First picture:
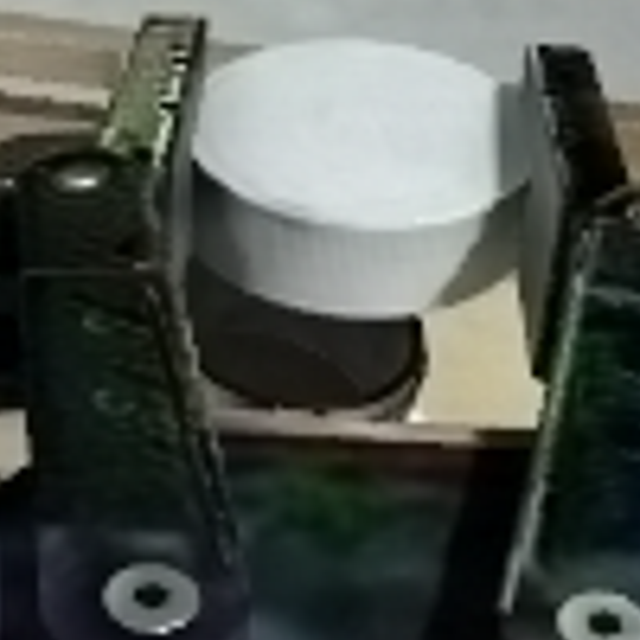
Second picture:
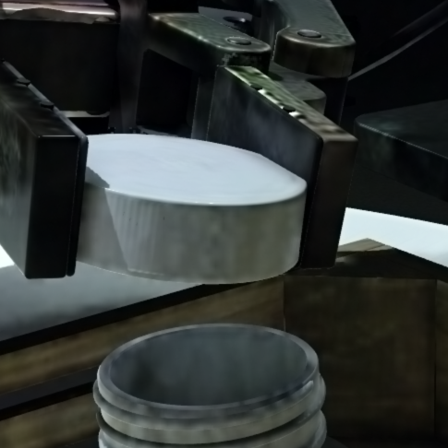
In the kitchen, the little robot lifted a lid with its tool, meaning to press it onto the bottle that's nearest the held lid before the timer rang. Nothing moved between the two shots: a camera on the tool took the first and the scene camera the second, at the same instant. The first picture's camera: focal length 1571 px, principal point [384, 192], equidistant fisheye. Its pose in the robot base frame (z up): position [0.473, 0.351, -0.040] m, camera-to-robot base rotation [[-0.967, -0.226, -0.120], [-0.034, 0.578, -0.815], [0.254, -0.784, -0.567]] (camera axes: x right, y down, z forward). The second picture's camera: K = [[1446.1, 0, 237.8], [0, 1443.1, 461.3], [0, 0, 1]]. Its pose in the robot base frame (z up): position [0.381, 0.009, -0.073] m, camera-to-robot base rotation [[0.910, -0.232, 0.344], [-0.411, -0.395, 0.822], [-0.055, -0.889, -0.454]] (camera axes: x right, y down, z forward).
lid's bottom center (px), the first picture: [354, 211]
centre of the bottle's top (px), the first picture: [288, 310]
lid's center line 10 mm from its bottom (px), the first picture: [360, 135]
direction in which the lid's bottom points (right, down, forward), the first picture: [-0.08, 0.84, 0.54]
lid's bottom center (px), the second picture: [168, 241]
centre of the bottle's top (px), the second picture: [208, 364]
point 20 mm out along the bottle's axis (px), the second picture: [200, 242]
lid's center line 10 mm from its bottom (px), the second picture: [175, 176]
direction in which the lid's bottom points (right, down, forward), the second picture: [-0.12, 0.90, 0.42]
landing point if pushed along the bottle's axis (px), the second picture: [178, 360]
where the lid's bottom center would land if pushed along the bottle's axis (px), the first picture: [314, 338]
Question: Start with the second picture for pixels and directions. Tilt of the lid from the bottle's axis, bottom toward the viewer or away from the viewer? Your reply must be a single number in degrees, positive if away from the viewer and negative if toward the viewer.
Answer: -1
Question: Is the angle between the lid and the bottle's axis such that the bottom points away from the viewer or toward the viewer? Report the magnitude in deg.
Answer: 1° toward
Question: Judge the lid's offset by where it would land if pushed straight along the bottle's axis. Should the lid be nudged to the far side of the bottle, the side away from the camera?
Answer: No
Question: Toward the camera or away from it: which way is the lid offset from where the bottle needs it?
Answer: Away
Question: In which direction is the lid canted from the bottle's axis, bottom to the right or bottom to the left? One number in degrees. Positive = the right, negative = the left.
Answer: -10
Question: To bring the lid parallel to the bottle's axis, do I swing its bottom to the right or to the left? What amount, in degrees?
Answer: 10° right
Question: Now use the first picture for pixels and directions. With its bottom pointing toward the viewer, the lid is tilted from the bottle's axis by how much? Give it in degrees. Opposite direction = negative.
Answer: +1
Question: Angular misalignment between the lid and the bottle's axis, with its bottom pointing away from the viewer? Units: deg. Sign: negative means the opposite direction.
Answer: -1
